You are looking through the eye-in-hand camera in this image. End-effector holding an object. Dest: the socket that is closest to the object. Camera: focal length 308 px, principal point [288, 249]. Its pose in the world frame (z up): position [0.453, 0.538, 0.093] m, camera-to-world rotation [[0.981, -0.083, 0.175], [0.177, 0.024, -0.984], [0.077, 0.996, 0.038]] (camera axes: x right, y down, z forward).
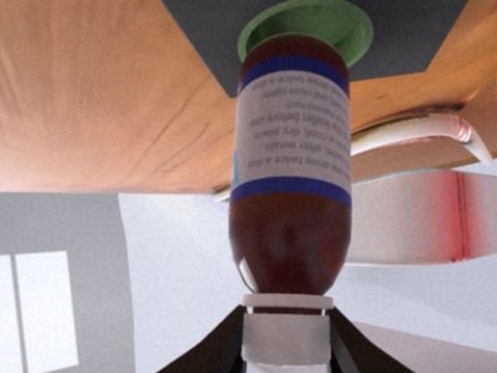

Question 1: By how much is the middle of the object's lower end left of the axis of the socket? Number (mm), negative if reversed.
5.1

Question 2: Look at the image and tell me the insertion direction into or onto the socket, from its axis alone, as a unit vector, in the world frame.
[0.00, 0.00, -1.00]

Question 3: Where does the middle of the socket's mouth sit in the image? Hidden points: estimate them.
[304, 49]

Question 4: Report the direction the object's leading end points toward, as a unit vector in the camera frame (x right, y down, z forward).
[0.03, -0.98, 0.22]

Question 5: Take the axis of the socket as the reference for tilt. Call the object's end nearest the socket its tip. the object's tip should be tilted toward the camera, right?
yes

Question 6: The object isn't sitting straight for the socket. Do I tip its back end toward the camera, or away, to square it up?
Away

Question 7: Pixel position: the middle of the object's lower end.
[294, 76]

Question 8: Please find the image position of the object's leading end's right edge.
[346, 73]

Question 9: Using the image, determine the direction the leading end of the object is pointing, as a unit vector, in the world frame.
[0.15, -0.23, -0.96]

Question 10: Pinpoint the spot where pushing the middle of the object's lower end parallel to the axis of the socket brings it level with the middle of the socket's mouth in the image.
[292, 50]

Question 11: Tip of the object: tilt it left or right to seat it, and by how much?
Left by 5°

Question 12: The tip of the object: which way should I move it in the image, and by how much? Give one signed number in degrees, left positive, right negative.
5°

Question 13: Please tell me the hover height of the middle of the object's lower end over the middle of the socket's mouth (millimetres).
10.5 mm
